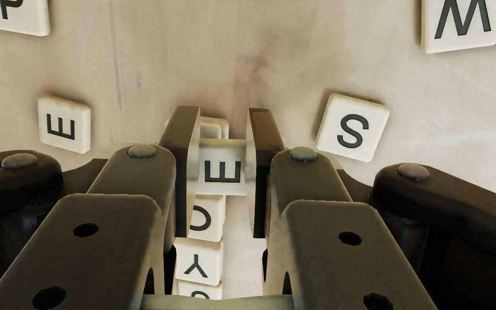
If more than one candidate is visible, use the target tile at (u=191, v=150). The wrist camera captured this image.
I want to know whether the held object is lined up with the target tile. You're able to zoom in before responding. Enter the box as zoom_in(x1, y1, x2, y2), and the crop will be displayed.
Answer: zoom_in(130, 30, 340, 240)
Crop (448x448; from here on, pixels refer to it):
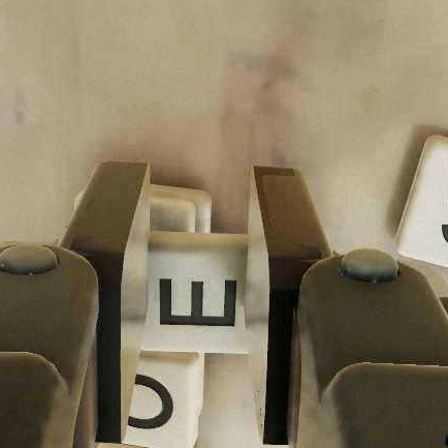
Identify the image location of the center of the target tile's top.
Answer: [130, 257]
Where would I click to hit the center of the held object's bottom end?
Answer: [199, 287]
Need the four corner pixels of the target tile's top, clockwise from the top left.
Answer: [71, 193], [189, 208], [187, 317], [75, 301]
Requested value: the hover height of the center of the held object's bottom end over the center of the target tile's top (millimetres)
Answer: 5.8 mm
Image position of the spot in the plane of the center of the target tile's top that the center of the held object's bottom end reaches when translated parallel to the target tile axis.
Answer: [208, 271]
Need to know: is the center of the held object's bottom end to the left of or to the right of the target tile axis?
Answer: right
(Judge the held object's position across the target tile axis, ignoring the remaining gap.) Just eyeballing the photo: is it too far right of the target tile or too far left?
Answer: It's too far right.
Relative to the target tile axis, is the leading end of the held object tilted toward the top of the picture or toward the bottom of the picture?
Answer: up
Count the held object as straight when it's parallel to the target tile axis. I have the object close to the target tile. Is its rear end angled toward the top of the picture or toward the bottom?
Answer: Bottom
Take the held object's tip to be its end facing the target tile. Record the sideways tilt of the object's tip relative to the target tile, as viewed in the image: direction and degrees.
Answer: Left, 11.8°
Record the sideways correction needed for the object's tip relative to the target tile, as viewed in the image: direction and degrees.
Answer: Right, 11.8°
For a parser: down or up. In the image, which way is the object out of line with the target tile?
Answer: down
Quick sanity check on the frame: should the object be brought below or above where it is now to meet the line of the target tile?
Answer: Above
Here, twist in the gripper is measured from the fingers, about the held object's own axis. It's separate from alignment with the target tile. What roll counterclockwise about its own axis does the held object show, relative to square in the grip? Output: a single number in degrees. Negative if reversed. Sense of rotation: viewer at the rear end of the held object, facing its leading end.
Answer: 0.9
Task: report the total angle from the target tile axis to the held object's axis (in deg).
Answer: 13.1°
